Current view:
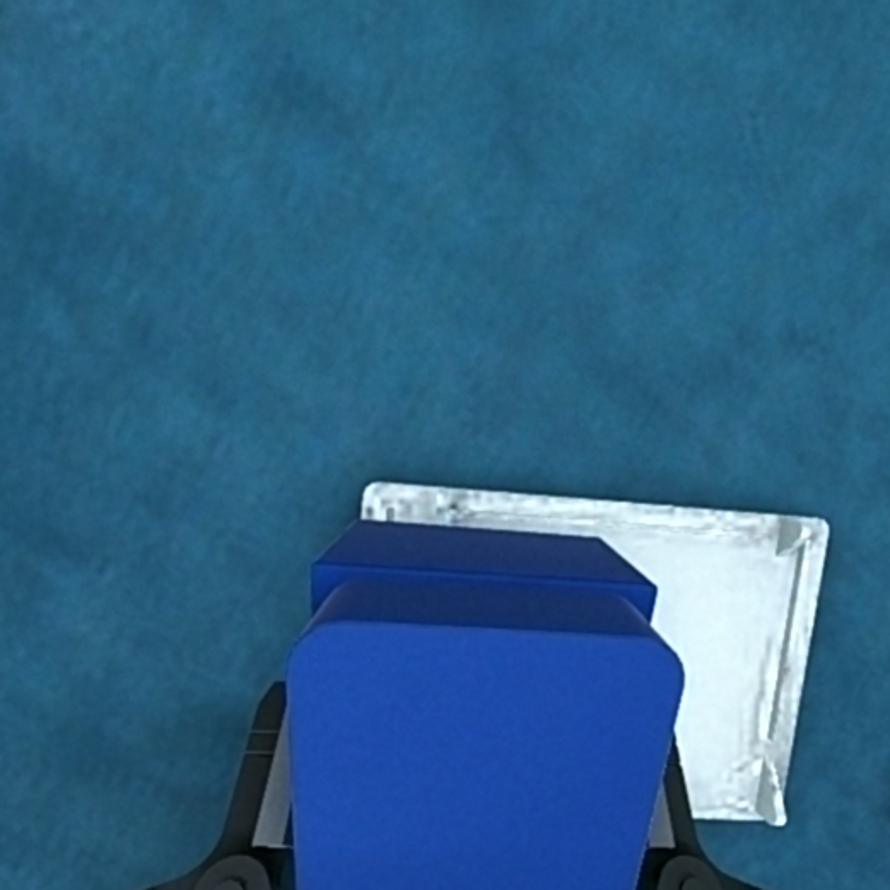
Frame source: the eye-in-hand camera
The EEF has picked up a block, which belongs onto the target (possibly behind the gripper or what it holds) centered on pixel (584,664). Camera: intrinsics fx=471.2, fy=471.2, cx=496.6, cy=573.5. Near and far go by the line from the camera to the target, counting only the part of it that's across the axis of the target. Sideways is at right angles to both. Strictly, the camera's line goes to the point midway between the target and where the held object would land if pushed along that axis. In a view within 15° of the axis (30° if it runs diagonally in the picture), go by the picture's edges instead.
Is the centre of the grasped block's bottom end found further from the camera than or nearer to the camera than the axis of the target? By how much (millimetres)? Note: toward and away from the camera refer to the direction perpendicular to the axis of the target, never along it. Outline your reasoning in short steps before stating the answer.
Leading end at [472, 640], target at [584, 664]
Gap along the axis ≈ 12.0 mm
Pushed straight on, it lands at [471, 629]
Its miss has a component of 82.5 px nearer to the camera
Scale that way ≈ 3.15 px/mm
Offset = 82.5 / 3.15 = 26.2 mm
Final answer: 26.2 mm nearer
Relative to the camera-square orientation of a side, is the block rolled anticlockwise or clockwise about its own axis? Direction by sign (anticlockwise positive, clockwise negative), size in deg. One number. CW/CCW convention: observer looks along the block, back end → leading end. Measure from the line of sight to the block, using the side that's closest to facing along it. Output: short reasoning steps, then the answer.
Across its leading end, its midline runs from [354, 634] to [584, 646]
Square to the camera, that would run from [355, 648] to [585, 632]
So it's rolled about 8° clockwise
Final answer: -8
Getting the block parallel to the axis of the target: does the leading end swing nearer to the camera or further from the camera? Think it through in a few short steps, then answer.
Leading end at [472, 640]
50 mm back along its center line: [479, 766]
If it were straight, that would be at [479, 717]
The difference has a component of 45.9 px further from the camera
At about 5.44 px/mm, that's 45.9 / 5.44 = 8.4 mm
Its back end leans asin(8.4 / 50) = 10° that way, so its leading end points nearer to the camera
Final answer: further
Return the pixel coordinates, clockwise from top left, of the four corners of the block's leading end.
[354, 517], [602, 536], [568, 740], [353, 734]
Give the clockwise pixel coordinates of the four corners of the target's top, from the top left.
[350, 477], [832, 518], [782, 821], [336, 810]
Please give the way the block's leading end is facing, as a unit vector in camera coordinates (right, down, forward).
[-0.08, -0.31, 0.95]
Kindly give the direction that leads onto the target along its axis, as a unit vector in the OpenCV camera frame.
[-0.08, -0.13, 0.99]
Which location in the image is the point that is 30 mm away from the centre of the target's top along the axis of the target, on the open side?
[615, 702]
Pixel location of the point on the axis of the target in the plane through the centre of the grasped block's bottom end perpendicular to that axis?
[595, 677]
